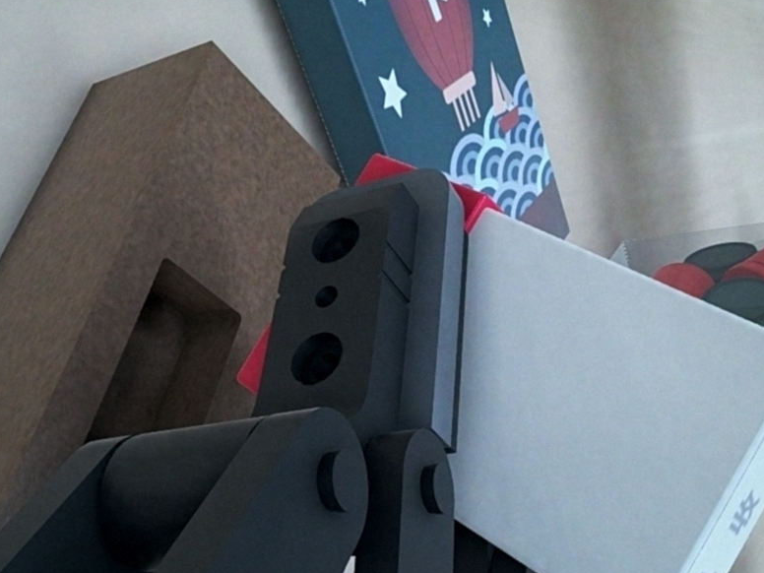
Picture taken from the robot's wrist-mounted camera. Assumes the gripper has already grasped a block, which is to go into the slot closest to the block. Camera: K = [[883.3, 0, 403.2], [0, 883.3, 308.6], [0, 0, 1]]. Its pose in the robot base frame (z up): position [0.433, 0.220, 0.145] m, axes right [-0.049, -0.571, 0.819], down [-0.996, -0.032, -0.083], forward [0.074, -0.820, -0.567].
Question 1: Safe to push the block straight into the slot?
No. Swing the block's rear end 25° toward the top of the picture and 10° away from the viewer, pivoting on its leading end. Roll it 8° clockwise, as seen from its rear end. Move the block 13.9 mm toward the bottom of the picture and 11.2 mm toward the viewer. Then push it straight in.
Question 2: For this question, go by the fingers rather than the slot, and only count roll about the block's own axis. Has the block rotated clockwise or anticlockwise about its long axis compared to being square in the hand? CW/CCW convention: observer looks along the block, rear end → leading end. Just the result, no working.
Anticlockwise
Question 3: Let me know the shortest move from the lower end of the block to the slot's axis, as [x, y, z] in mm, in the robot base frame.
[-14.6, 10.3, 0.0]
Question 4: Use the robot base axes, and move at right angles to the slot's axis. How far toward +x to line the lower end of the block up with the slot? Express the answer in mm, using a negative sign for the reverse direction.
-14.6
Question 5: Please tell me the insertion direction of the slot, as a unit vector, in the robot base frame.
[0.00, 0.00, -1.00]
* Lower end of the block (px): (340, 288)
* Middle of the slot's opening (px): (162, 394)
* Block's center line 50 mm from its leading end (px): (620, 439)
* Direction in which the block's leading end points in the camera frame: [-0.68, -0.36, 0.64]
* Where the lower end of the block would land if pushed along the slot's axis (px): (209, 304)
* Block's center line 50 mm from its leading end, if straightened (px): (672, 247)
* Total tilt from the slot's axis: 27°
